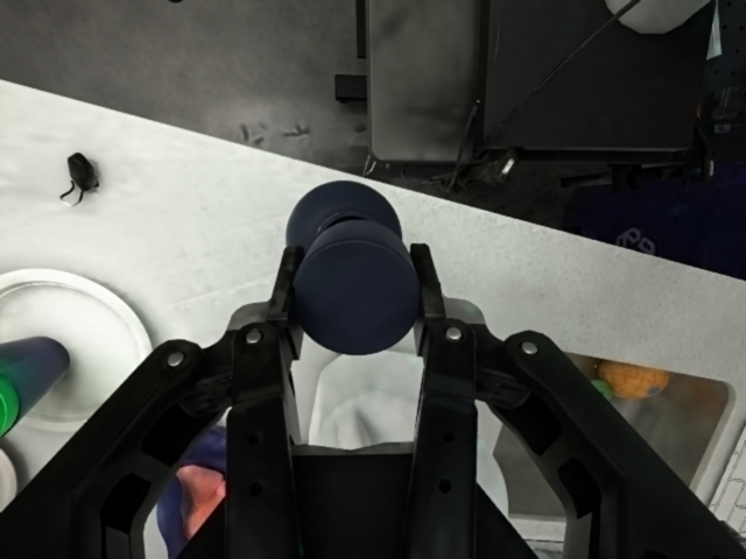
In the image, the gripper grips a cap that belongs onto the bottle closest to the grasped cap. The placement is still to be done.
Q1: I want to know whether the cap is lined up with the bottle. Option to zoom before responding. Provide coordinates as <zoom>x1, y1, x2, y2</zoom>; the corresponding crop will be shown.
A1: <zoom>280, 160, 460, 340</zoom>
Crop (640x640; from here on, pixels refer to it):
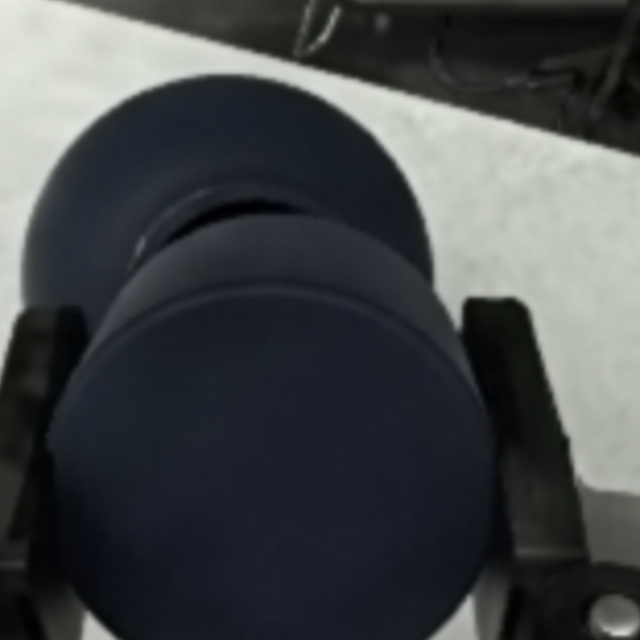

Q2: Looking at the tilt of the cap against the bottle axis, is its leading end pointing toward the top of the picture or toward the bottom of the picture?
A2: Up

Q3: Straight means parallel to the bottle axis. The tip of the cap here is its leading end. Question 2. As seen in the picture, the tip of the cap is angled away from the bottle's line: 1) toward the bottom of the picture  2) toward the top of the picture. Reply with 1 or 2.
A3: 2

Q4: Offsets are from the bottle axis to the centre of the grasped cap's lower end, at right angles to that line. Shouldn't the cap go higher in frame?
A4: Yes

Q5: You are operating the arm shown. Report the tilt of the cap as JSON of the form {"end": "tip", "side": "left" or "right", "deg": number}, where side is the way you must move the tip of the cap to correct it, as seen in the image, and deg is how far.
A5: {"end": "tip", "side": "left", "deg": 8}

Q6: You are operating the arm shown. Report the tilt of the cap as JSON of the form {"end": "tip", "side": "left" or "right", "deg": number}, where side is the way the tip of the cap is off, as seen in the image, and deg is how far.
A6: {"end": "tip", "side": "right", "deg": 8}
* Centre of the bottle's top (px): [257, 319]
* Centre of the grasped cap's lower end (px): [280, 396]
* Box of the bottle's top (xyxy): [122, 183, 387, 448]
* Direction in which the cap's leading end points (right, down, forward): [-0.01, -0.38, 0.93]

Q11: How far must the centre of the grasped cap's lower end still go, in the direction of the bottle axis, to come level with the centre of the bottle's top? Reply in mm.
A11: Unclear from nearly end-on: probably 25 to 43 mm. A side view would help.
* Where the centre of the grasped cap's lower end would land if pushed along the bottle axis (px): [255, 356]
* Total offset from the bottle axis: 5.1 mm
